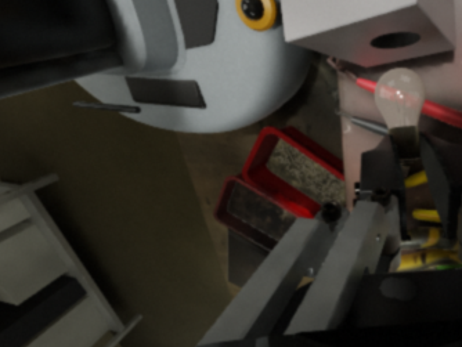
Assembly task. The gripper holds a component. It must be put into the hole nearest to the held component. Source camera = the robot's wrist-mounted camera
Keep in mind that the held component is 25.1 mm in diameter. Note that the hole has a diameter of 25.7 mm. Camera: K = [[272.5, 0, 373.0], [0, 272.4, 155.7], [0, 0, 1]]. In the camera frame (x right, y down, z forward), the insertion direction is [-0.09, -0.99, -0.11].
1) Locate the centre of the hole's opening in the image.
x=395, y=41

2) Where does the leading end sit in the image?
x=397, y=69

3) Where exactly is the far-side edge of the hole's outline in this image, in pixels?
x=395, y=48

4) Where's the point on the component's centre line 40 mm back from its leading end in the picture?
x=405, y=149

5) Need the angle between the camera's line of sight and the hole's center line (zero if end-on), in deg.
74°

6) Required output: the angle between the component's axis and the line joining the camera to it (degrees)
71°

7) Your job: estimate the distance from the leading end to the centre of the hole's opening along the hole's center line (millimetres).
15.0 mm

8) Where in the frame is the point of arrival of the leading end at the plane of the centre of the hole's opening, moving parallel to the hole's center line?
x=395, y=37

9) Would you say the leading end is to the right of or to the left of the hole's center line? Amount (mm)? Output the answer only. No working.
right, 0.1 mm

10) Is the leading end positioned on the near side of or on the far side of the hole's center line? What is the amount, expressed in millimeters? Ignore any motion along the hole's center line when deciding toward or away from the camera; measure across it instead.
Can't tell exactly from this view: somewhere between 8.0 mm to the near side and 2.0 mm to the far side. I'd look again from closer, or from another side.

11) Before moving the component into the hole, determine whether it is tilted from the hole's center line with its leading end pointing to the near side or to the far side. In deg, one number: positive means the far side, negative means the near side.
8

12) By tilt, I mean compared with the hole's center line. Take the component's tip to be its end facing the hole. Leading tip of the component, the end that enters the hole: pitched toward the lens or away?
Away
